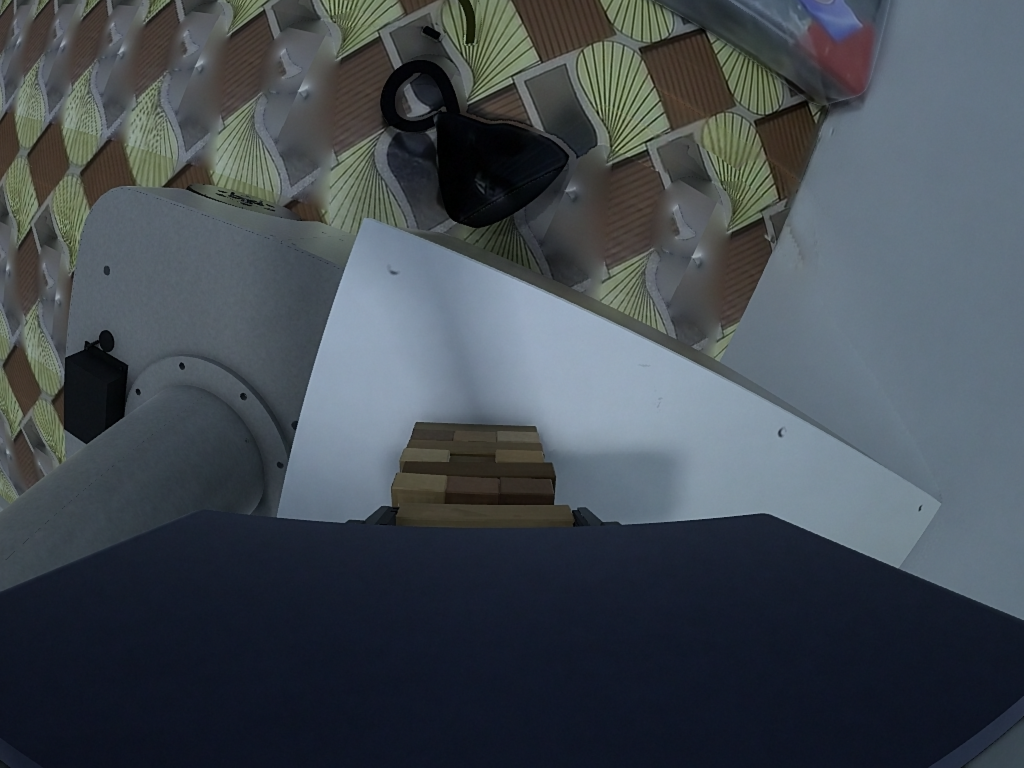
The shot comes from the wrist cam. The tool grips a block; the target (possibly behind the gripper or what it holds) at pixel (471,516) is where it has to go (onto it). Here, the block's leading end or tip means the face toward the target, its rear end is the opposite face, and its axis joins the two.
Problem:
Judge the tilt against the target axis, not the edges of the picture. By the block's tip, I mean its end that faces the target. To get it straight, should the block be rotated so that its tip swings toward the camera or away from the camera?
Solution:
Toward the camera
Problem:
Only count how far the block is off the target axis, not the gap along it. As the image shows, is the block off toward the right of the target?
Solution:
Yes
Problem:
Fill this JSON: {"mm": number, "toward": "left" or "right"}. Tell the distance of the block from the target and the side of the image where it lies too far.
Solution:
{"mm": 5.1, "toward": "right"}
